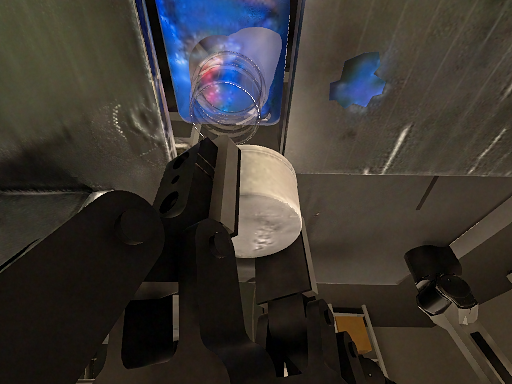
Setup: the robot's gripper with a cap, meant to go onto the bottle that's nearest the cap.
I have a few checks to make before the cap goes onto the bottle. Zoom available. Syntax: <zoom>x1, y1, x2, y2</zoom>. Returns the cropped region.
<zoom>130, 0, 410, 280</zoom>
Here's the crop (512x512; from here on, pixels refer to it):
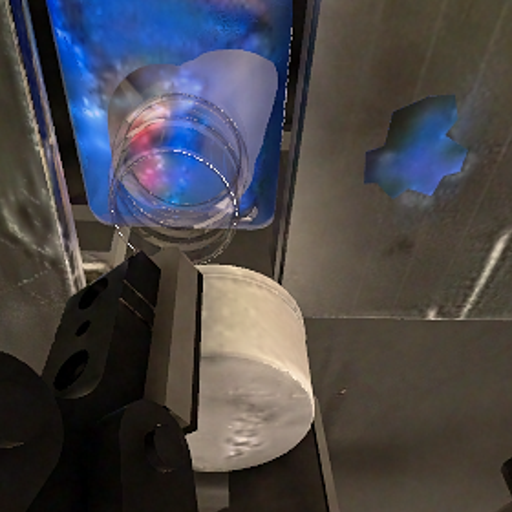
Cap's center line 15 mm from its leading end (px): [214, 389]
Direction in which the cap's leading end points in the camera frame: [-0.03, -0.73, 0.68]
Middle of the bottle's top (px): [175, 215]
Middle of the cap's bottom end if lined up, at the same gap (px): [167, 296]

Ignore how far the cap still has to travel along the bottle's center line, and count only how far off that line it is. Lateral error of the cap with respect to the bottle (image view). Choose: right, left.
Right

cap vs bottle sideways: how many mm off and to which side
10 mm, right
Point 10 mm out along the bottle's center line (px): [173, 236]
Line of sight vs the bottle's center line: 31°

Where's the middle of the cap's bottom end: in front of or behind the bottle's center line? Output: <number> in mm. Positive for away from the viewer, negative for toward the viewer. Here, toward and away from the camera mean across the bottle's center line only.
11

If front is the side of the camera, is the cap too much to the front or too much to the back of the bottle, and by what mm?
Too much to the back, 11 mm.
